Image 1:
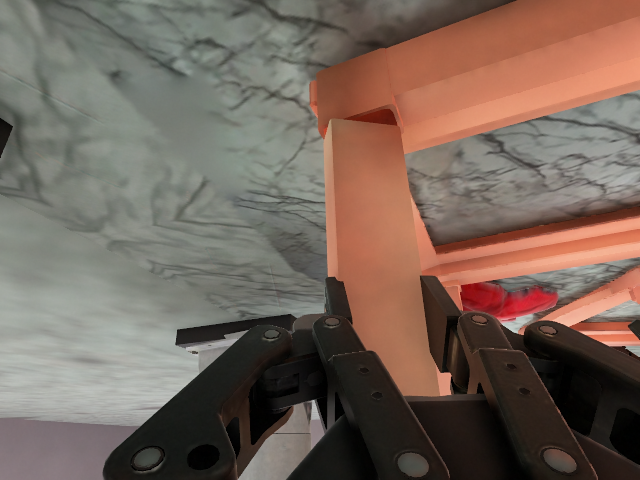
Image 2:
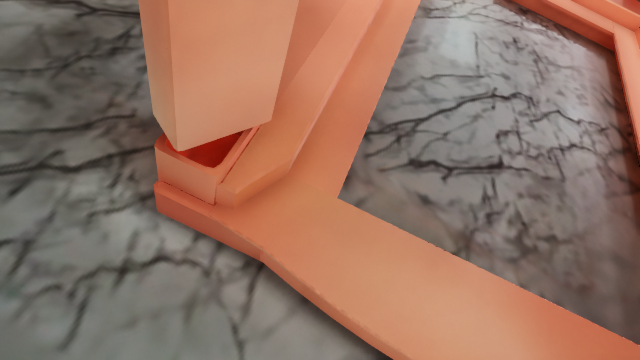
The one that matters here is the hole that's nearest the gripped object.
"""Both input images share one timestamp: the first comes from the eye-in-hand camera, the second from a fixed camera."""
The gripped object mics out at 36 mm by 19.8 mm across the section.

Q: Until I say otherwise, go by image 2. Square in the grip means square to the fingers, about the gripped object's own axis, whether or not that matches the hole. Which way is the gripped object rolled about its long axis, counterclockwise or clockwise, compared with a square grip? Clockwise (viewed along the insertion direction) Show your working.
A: Across its leading end, its midline runs from x=163, y=130 to x=259, y=101
Square in the fingers, that would run from x=167, y=136 to x=255, y=96
So it's rolled about 8° clockwise
Answer: Clockwise
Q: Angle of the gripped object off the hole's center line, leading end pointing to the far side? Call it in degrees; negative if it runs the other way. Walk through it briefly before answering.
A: Leading end at x=214, y=115
30 mm back along its center line: x=218, y=43
If it were straight, that would be at x=219, y=44
The difference has a component of 0.6 px to the far side
At about 2.3 px/mm, that's 0.6 / 2.3 = 0.3 mm
Its rear end leans asin(0.3 / 30) = 1° that way, so its leading end points to the near side
Answer: -1
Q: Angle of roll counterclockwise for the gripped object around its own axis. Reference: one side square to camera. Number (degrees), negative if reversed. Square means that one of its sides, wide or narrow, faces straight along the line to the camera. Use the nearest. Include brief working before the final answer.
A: Across its leading end, its midline runs from x=163, y=130 to x=259, y=101
Square to the camera, that would run from x=158, y=109 to x=266, y=120
So it's rolled about 30° counterclockwise
Answer: +30
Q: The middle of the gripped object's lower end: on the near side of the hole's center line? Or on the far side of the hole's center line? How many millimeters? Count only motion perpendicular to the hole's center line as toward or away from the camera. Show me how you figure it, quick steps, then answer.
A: Image 2: leading end at x=214, y=115, hole at x=215, y=123
Image 1: leading end at x=361, y=135, hole at x=361, y=130
Let g be the gap along the axis, d the offset away from image 2's camera, and s the offset to the right in image 2
s ≈ -0.7 mm
In image 2 it looks 2.7 mm out along the axis: 0.65 g + 0.76 d = 2.7
In image 1 it looks 2.6 mm out along the axis: 0.75 g - 0.43 d + 0.5 s = 2.6
Solving: g = 4.0 mm, d = 0.1 mm
Answer: 0.1 mm to the far side
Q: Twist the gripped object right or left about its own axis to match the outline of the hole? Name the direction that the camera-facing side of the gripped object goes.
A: Right
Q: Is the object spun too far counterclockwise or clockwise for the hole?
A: Clockwise
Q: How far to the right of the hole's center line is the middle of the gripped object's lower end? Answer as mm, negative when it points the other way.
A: -0.7
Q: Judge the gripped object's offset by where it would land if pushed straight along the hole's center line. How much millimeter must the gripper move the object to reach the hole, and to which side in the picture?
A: 0.7 mm to the right
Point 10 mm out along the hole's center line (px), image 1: x=362, y=145
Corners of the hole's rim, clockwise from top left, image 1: x=320, y=128, x=391, y=106, x=401, y=132, x=335, y=152
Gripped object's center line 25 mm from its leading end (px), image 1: x=364, y=175
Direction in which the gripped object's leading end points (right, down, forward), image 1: [-0.02, -0.88, 0.47]
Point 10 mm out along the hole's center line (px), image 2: x=217, y=103
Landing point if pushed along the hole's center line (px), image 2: x=213, y=122
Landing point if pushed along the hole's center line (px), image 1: x=360, y=129
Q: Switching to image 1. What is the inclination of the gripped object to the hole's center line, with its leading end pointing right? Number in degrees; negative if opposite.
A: 0
